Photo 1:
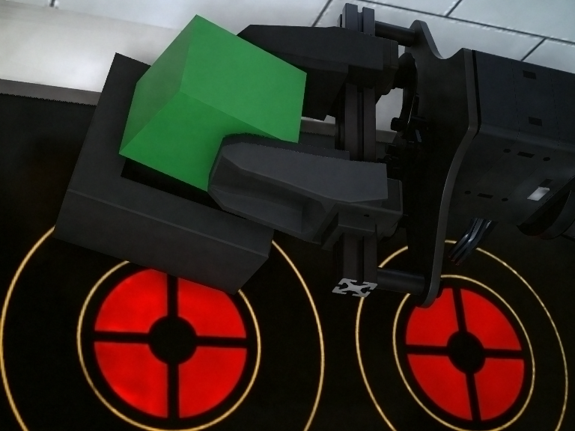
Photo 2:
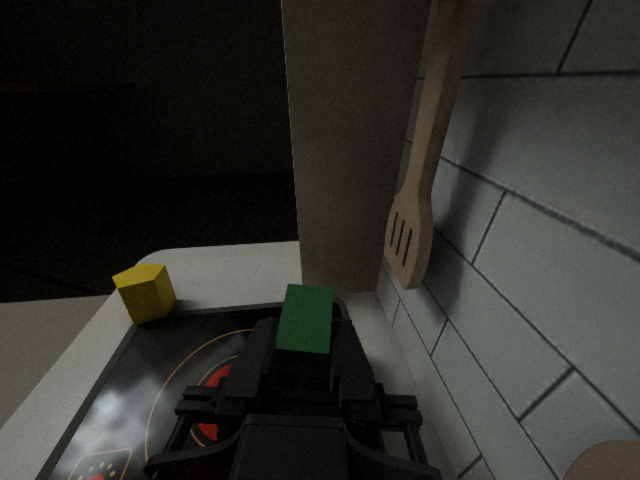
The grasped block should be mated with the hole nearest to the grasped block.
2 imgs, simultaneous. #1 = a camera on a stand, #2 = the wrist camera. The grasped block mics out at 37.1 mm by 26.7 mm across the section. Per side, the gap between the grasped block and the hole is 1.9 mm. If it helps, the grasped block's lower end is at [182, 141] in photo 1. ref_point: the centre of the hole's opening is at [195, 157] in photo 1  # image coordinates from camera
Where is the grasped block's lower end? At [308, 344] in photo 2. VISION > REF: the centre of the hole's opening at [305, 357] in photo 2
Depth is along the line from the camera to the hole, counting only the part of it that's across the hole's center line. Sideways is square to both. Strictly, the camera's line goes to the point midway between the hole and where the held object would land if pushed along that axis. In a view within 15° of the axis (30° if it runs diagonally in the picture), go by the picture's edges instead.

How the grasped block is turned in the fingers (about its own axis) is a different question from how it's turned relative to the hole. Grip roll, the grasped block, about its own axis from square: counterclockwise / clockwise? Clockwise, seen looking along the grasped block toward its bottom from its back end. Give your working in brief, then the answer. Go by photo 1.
Across its bottom, its midline runs from [127, 117] to [233, 165]
Square in the fingers, that would run from [127, 120] to [233, 161]
So it's rolled about 4° clockwise
Answer: clockwise
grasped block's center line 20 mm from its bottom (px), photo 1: [214, 112]
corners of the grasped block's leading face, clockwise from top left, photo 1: [136, 82], [239, 131], [227, 200], [118, 153]
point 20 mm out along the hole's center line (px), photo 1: [214, 126]
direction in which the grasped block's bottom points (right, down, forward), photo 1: [-0.56, 0.37, 0.75]
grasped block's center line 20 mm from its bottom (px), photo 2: [307, 330]
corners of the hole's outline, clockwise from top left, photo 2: [289, 327], [332, 332], [325, 395], [272, 387]
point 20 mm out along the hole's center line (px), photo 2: [304, 337]
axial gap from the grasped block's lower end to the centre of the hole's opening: 4.9 mm
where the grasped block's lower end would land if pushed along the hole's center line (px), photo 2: [308, 348]
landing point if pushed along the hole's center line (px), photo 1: [178, 149]
